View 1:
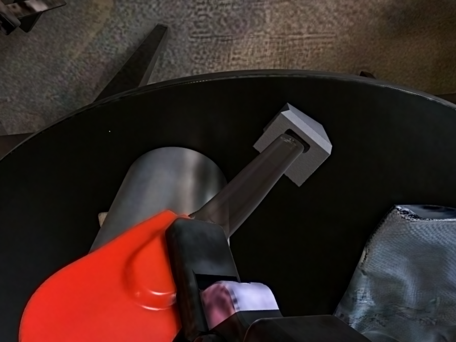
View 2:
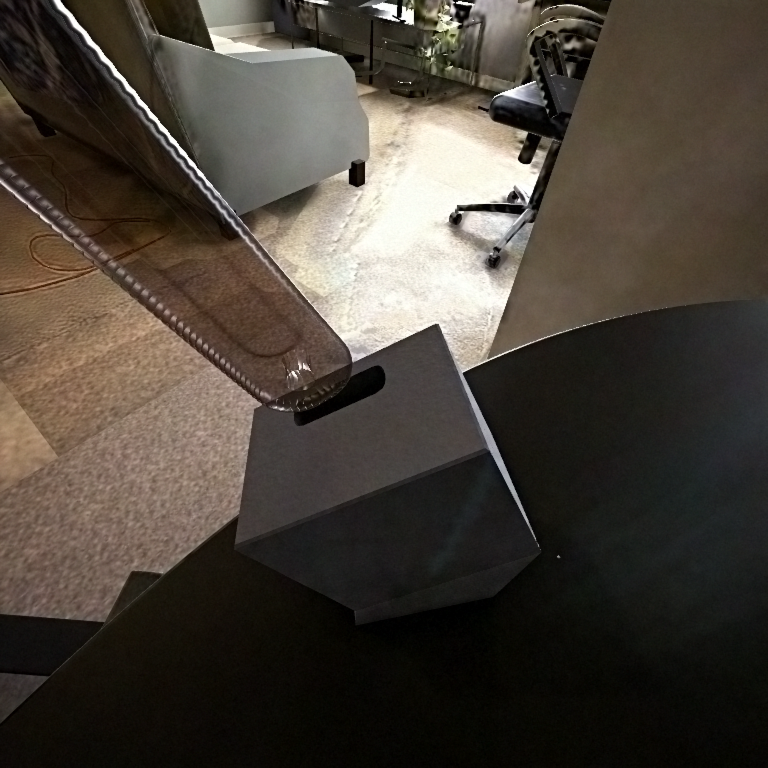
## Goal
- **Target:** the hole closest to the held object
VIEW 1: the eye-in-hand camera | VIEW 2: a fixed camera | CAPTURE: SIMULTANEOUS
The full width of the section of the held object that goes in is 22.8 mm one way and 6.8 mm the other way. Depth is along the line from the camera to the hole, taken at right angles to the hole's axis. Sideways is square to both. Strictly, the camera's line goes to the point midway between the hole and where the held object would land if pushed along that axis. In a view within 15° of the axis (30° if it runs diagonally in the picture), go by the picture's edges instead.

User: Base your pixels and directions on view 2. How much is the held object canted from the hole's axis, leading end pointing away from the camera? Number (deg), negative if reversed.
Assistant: 5.3
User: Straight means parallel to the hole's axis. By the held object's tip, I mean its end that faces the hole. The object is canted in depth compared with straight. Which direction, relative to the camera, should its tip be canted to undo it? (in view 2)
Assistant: Toward the camera
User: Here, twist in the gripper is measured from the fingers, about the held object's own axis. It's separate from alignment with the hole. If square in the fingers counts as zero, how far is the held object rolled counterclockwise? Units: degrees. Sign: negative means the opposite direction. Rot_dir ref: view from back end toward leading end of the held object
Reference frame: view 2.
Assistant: 11.1
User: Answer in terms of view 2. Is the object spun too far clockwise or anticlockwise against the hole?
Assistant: anticlockwise
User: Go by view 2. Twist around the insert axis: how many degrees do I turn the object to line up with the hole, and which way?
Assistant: 7.2°, clockwise
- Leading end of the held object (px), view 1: [293, 141]
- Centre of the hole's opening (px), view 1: [296, 141]
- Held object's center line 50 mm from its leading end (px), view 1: [278, 155]
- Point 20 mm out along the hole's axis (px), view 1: [293, 144]
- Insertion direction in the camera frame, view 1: [0.32, -0.21, 0.92]
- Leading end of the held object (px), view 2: [325, 394]
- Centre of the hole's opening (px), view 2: [338, 395]
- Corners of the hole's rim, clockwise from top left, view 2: [294, 402], [382, 361], [387, 388], [293, 430]
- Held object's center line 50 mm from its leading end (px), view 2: [140, 210]
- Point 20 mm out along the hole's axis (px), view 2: [289, 338]
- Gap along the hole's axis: 3.1 mm
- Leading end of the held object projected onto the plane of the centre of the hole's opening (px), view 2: [332, 402]
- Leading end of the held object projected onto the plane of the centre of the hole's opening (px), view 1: [293, 140]
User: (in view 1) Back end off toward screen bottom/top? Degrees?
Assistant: Toward screen bottom, 4.6°
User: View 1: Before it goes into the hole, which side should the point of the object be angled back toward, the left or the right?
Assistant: It should be angled back toward the left.
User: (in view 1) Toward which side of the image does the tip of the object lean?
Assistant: Right
